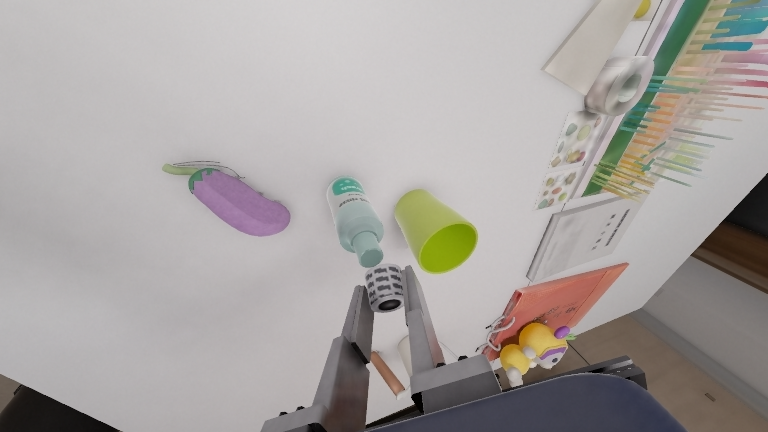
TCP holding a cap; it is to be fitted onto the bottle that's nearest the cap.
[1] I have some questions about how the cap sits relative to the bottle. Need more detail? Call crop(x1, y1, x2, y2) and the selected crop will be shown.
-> crop(320, 220, 420, 320)
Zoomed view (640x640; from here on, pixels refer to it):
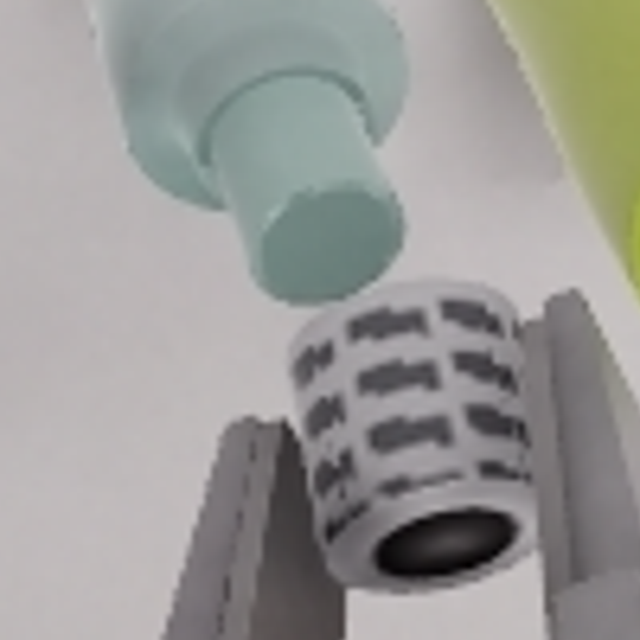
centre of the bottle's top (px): (328,244)
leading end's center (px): (403,348)
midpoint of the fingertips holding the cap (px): (434,427)
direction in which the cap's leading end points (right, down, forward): [-0.19, -0.70, 0.69]
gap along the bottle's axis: 17.7 mm
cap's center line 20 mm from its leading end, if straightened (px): (463,488)
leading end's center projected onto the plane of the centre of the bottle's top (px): (359,243)
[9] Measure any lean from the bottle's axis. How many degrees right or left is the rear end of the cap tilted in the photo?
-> 9.3° left.
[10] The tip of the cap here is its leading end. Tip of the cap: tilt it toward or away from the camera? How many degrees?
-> Away, 9.3°
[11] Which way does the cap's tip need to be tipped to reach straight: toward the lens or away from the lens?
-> Away from the lens, by 9.3°.
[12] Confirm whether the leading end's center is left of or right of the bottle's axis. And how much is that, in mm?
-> right, 3.6 mm
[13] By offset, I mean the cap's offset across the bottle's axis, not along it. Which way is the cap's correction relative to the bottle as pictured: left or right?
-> Left
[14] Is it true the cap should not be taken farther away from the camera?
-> Yes
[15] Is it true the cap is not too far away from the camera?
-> No
